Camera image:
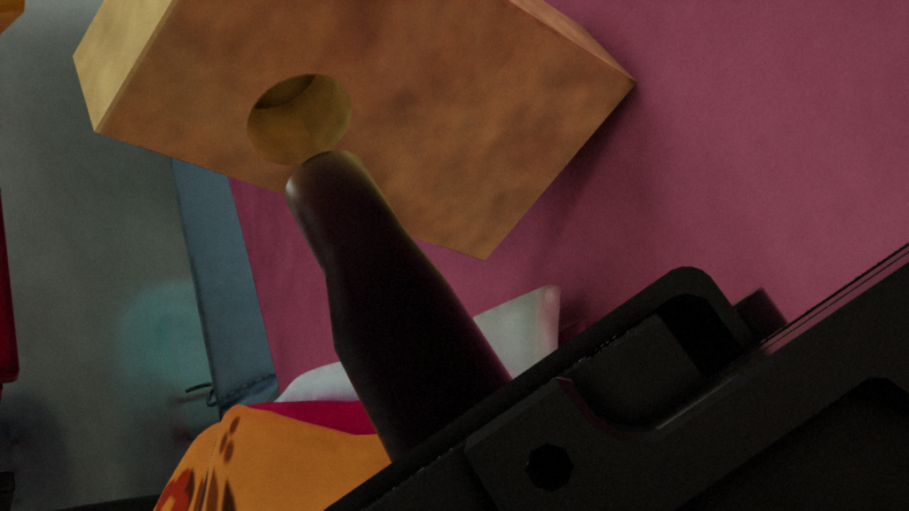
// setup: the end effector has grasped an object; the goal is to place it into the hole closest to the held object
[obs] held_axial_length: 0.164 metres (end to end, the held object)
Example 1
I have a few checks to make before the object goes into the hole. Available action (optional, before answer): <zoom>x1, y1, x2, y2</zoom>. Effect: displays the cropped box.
<zoom>100, 0, 600, 500</zoom>
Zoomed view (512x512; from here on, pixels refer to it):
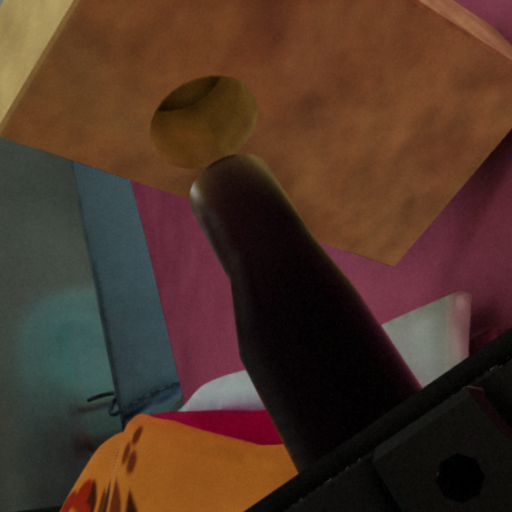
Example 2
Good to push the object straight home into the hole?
Yes. It's lined up and straight, so slide it straight in.
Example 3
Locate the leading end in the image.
(229,186)
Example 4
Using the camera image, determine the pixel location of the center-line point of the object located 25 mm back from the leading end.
(275,272)
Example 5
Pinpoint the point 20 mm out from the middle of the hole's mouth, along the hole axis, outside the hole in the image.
(235,180)
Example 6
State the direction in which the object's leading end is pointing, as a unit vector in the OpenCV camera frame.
[-0.42, -0.68, 0.60]
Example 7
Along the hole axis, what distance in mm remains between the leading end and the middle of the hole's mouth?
20.2 mm
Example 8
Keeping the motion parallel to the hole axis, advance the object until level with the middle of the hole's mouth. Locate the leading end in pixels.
(199,128)
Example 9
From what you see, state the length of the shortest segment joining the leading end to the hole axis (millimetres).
1.7 mm
